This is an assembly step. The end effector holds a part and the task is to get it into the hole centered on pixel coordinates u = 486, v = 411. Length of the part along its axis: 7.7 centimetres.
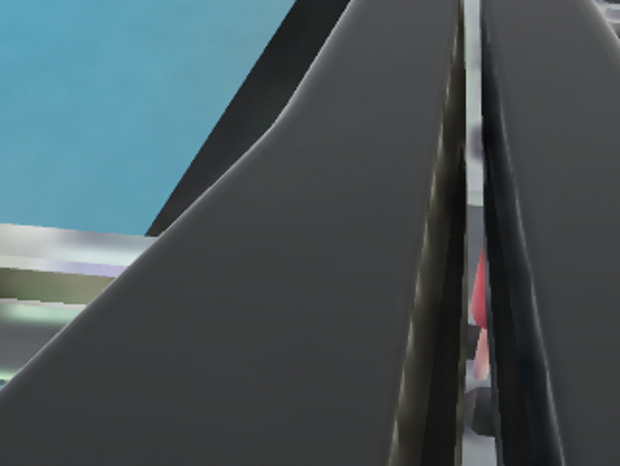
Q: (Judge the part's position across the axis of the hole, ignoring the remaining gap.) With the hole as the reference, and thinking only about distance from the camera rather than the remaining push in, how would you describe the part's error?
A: Further from the camera than the target

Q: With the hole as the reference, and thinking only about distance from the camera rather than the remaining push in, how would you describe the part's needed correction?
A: Closer to the camera

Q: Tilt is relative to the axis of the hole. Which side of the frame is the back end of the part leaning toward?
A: Left

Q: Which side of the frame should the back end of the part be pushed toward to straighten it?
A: Right

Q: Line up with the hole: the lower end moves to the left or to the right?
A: Right

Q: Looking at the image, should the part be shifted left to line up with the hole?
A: No

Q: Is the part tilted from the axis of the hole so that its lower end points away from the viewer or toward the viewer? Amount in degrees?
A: Away, 6°

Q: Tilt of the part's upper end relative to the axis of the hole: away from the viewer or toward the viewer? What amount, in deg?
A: Toward, 6°
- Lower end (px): (481, 374)
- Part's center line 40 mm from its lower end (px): (465, 34)
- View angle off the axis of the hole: 36°
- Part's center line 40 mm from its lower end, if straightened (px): (551, 6)
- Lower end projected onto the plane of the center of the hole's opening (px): (479, 386)
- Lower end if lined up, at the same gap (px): (488, 400)
